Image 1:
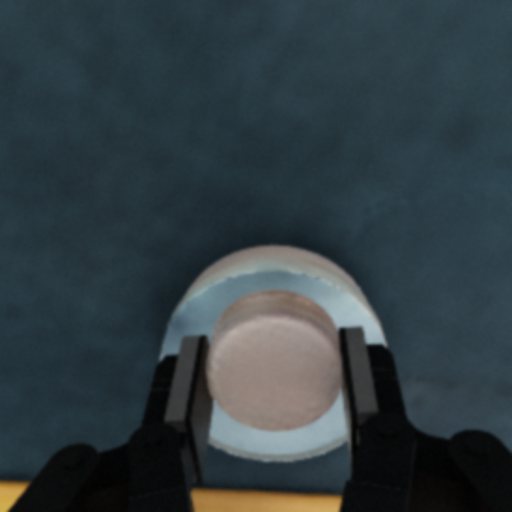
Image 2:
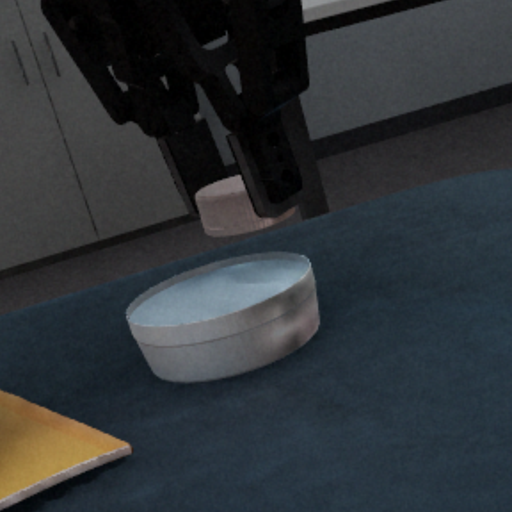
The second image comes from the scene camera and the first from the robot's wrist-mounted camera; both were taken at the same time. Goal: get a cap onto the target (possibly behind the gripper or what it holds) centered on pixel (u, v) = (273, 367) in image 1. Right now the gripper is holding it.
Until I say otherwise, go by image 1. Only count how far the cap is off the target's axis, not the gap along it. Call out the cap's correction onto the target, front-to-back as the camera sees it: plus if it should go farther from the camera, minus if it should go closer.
+23 mm

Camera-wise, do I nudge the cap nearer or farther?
farther

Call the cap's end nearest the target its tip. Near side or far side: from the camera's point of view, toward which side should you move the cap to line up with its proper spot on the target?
Far side
